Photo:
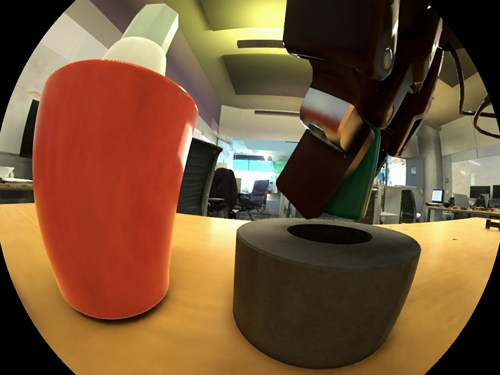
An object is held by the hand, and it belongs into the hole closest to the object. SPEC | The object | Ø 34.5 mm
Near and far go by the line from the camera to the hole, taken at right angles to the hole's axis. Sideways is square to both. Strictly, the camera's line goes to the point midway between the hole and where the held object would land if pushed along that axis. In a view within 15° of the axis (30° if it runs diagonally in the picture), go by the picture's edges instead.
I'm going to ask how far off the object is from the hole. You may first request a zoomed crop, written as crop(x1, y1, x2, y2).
crop(240, 130, 430, 320)
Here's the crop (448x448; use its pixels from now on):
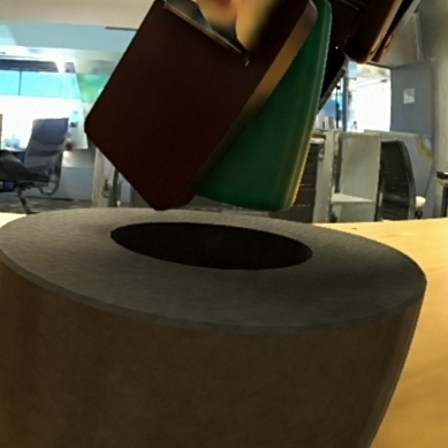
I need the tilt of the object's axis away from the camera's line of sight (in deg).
81°
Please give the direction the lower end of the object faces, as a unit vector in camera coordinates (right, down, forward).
[-0.22, 0.96, 0.15]
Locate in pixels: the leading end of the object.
(206, 183)
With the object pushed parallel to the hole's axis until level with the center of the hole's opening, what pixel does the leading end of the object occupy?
(201, 233)
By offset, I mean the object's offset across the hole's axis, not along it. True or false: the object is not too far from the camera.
False
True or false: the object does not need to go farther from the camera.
True
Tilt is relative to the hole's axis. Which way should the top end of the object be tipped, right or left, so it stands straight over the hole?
It should be tipped left.
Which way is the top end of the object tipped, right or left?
It's tipped right.
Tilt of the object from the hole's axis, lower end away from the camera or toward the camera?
Away
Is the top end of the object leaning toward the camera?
Yes
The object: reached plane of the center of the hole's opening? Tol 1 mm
No
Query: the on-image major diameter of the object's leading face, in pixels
176 px
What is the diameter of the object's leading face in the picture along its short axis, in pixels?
29 px
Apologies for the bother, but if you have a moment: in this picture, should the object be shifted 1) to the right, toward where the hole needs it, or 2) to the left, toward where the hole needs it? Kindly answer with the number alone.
1
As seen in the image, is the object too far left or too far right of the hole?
Too far left
